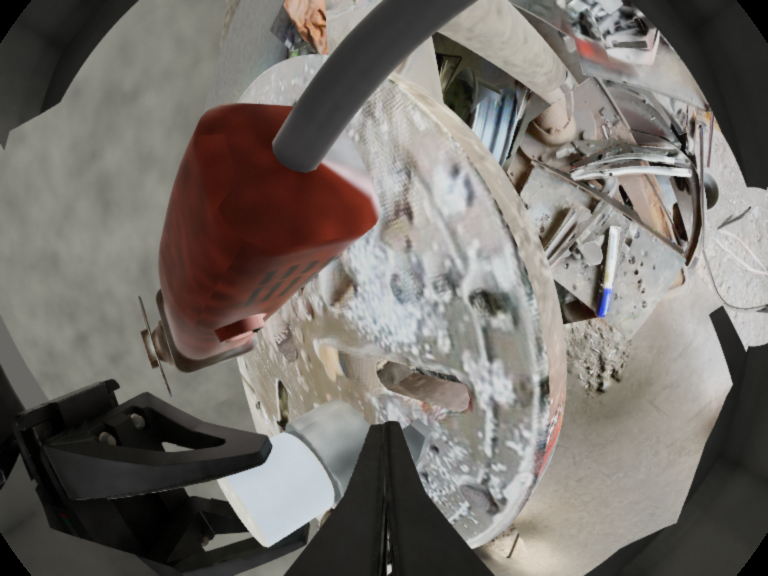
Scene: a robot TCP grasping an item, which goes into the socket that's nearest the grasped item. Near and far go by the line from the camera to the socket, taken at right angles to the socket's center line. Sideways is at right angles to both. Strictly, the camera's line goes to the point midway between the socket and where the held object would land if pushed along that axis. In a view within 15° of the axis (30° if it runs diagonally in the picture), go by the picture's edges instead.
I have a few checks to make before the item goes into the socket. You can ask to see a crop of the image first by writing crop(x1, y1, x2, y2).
crop(220, 360, 370, 510)
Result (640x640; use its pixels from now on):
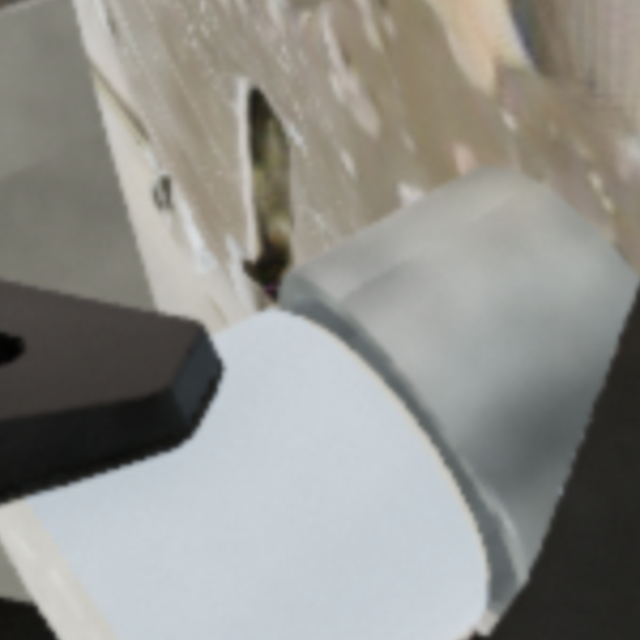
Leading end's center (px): (371, 465)
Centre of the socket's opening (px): (396, 454)
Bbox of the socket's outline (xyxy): [290, 293, 517, 604]
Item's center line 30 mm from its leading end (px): (94, 623)
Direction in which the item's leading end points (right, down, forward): [0.65, -0.19, 0.73]
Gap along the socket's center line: 2.7 mm
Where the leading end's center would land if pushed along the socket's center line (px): (395, 450)
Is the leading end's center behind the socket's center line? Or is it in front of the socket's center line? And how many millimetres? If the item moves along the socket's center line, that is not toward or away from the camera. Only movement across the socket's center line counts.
In front, 0.5 mm
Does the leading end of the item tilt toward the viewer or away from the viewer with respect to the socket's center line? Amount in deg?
Away, 8°
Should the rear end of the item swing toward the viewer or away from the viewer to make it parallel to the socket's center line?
Away
